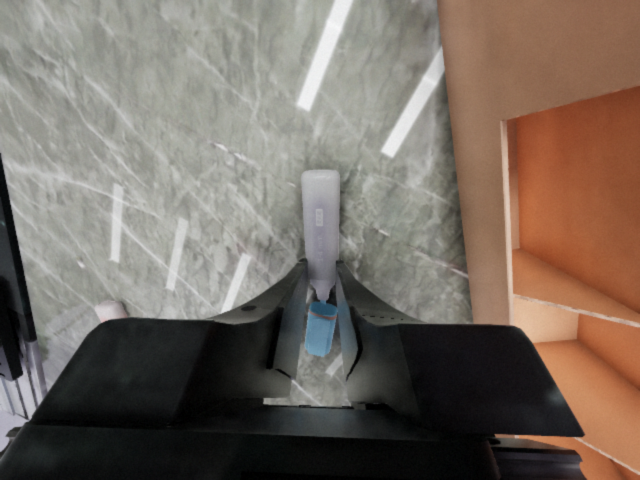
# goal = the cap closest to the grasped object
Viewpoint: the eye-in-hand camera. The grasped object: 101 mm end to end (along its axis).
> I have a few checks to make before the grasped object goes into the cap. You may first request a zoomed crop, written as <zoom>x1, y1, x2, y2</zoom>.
<zoom>270, 250, 370, 350</zoom>
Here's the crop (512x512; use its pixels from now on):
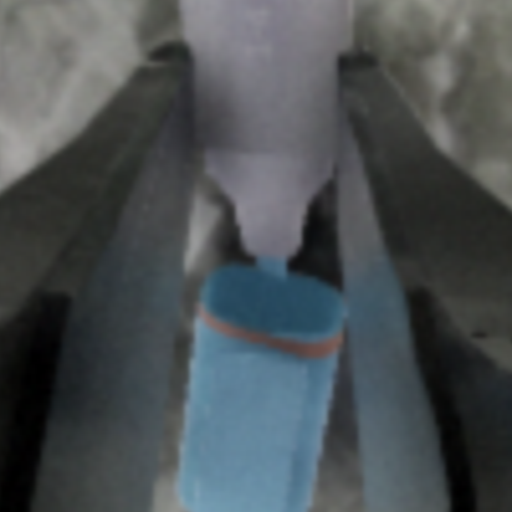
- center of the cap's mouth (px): [273, 300]
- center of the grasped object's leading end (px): [278, 275]
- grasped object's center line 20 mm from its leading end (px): [276, 170]
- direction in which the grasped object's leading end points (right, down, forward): [0.02, 0.91, 0.41]
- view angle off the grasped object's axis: 48°
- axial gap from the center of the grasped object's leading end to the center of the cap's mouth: 5.1 mm
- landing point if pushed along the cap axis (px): [274, 301]

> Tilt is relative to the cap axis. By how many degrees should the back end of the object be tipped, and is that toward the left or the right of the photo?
8°, toward the right.

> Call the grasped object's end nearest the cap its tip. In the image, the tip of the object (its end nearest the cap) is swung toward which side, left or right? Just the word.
right

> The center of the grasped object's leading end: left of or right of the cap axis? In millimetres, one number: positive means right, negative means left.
+0.1

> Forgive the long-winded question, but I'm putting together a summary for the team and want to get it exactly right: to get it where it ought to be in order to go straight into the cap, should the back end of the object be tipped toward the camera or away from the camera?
Away
